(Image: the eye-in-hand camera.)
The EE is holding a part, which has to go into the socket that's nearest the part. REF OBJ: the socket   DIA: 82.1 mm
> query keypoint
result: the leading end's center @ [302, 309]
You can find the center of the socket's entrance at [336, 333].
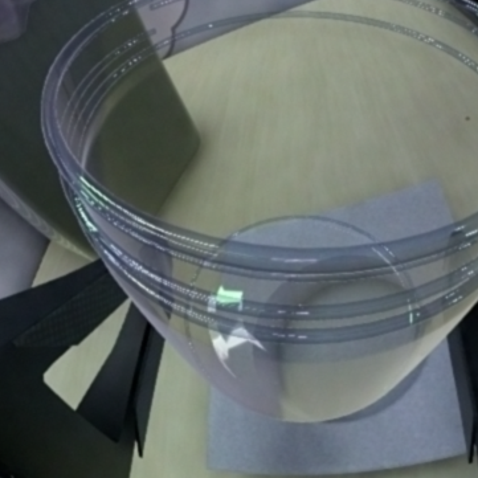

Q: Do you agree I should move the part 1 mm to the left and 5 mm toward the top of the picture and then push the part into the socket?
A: Not yet. Tilt the part's tail end 21.9° to the left, pivoting on its leading end. Then make that move, and guide it straight in.
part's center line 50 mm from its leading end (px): [303, 227]
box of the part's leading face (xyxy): [192, 223, 411, 416]
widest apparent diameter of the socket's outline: 184 px
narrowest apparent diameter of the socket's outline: 162 px
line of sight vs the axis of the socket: 25.0°
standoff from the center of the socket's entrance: 43 mm
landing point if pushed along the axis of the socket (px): [339, 343]
